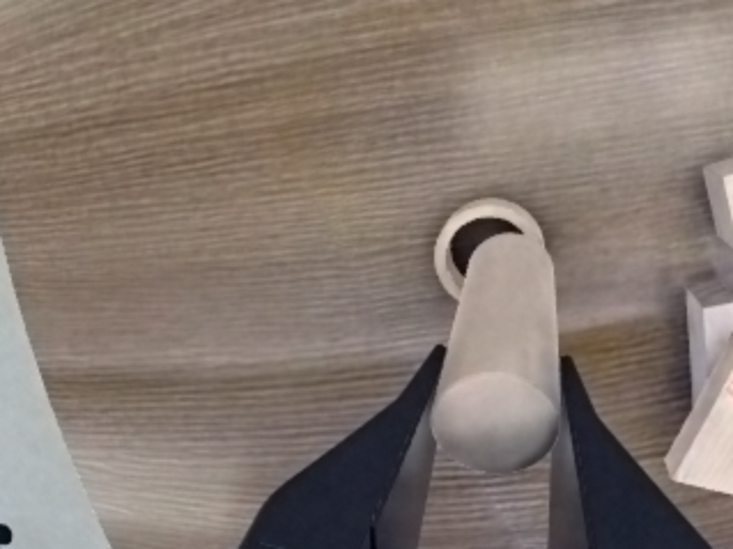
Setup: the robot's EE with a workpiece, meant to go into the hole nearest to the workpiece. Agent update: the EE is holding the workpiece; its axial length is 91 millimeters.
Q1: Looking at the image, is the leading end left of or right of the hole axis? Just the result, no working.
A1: Right
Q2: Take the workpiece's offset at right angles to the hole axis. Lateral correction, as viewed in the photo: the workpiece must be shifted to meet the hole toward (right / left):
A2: Left
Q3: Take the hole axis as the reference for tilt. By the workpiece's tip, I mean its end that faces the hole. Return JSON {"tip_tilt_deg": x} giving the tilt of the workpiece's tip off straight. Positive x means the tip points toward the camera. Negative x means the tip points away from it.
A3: {"tip_tilt_deg": 6}
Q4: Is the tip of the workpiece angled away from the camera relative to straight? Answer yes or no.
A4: no
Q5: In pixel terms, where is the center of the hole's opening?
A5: [489, 259]
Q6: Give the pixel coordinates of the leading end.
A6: [510, 272]
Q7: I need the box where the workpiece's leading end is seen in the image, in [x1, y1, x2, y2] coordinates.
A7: [468, 233, 553, 310]
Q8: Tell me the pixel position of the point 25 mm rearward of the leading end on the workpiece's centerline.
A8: [508, 303]
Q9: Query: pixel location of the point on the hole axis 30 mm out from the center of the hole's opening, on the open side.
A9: [483, 283]
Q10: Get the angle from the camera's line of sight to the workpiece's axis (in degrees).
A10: 23
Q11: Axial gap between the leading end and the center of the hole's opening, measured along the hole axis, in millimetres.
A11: Hard to tell at this size: probably 8 to 34 mm. A closer look would settle it.
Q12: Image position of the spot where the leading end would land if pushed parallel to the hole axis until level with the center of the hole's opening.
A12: [512, 261]
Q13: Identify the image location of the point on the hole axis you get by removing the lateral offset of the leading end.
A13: [486, 270]
